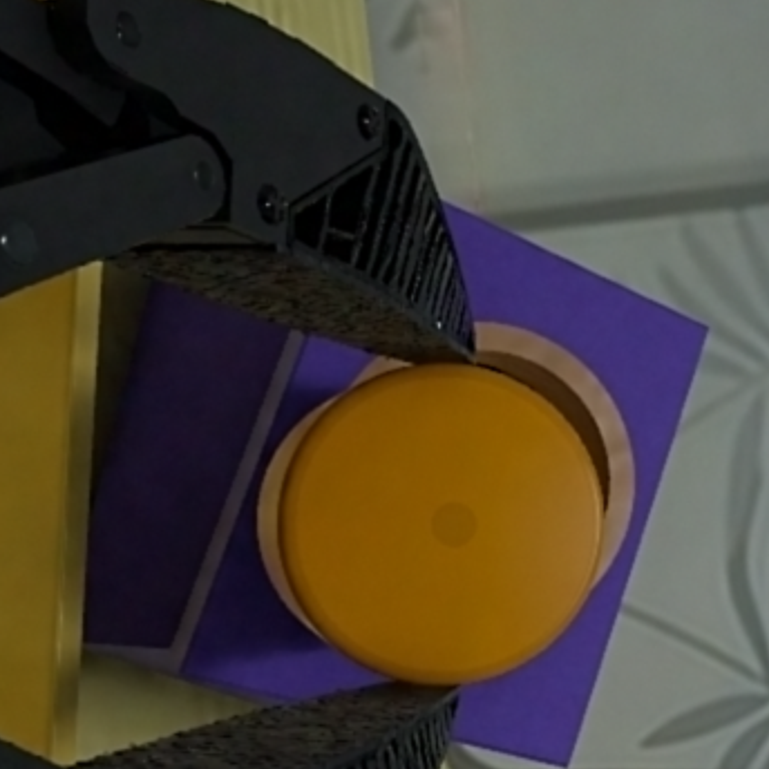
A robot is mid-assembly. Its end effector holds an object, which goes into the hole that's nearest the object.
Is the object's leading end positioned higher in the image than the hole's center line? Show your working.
Leading end at (407, 520), hole at (488, 479)
Gap along the axis ≈ 19.5 mm
Pushed straight in, it lands at (387, 519)
Its miss has a component of 39.5 px down in the image
Scale that way ≈ 4.66 px/mm
Offset = 39.5 / 4.66 = 8.5 mm
Answer: no
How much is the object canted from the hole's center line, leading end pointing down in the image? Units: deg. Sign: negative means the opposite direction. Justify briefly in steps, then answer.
Leading end at (407, 520)
30 mm back along its center line: (444, 524)
If it were straight, that would be at (445, 524)
The difference has a component of 0.0 px up in the image
At about 5.8 px/mm, that's 0.0 / 5.8 = 0.0 mm
Its back end leans asin(0.0 / 30) = 0° that way
Answer: 0
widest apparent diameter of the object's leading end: 285 px
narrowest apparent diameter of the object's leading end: 275 px
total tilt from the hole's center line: 0°
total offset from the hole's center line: 23.0 mm
